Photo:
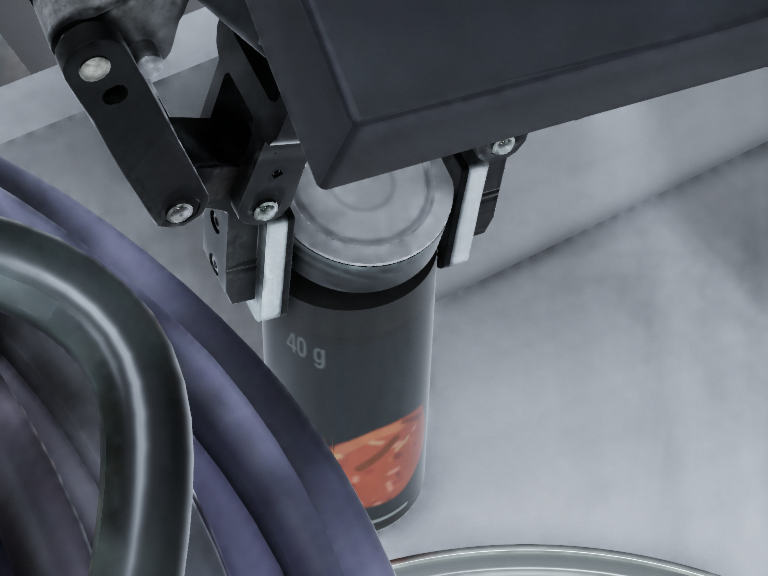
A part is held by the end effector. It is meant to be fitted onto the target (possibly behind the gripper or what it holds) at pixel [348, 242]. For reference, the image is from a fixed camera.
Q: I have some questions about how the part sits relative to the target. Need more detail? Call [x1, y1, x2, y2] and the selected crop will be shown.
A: [190, 110, 530, 450]
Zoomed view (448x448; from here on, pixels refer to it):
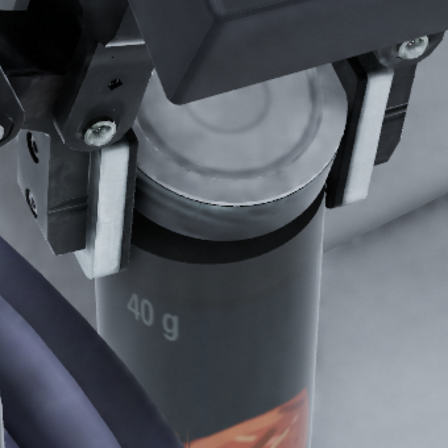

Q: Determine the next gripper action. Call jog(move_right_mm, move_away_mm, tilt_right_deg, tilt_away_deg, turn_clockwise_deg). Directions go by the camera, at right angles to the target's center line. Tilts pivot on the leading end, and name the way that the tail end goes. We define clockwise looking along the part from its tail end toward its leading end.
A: jog(-1.1, -1.3, -8, 14, 0)

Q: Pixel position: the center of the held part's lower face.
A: (214, 133)

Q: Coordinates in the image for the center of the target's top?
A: (208, 174)

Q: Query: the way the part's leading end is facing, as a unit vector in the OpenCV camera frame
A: [-0.16, 0.46, 0.87]

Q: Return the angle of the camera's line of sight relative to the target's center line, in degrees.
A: 43

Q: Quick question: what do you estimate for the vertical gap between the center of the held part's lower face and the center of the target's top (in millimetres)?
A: 8.6

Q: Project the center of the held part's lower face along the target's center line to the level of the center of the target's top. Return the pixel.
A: (214, 168)

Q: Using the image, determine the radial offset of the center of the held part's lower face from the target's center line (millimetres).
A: 1.7
